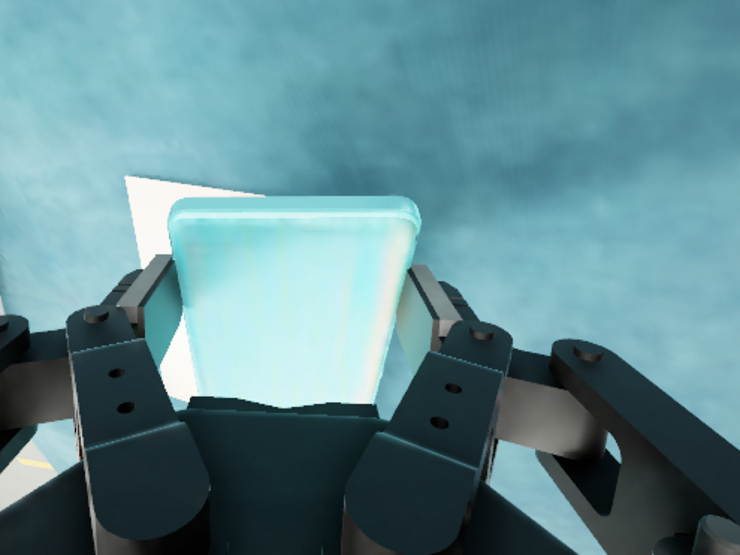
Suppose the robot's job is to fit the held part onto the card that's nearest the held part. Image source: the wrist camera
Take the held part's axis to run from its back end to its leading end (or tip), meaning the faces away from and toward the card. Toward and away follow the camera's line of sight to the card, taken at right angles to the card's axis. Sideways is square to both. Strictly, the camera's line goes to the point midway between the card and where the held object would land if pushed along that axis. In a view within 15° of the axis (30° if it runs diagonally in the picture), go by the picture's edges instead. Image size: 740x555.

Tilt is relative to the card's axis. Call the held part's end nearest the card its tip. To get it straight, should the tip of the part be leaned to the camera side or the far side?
Lean it 6° to the far side.

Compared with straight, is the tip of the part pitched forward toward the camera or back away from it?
The tip is pitched forward toward the camera.

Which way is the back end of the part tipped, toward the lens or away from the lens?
Away from the lens

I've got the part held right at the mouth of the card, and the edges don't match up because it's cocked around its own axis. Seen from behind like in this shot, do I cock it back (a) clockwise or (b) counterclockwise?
b

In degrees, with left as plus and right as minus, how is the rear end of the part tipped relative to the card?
-21°

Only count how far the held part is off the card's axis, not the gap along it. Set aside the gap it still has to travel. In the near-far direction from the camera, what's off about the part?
It's too near the camera.

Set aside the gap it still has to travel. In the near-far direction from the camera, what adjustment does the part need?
Move it farther from the camera.

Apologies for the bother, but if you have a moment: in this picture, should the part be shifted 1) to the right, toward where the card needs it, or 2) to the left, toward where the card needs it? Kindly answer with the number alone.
2

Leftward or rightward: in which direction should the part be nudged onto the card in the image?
Leftward

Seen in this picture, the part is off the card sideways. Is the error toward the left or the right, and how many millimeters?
Toward the right, 22.7 mm
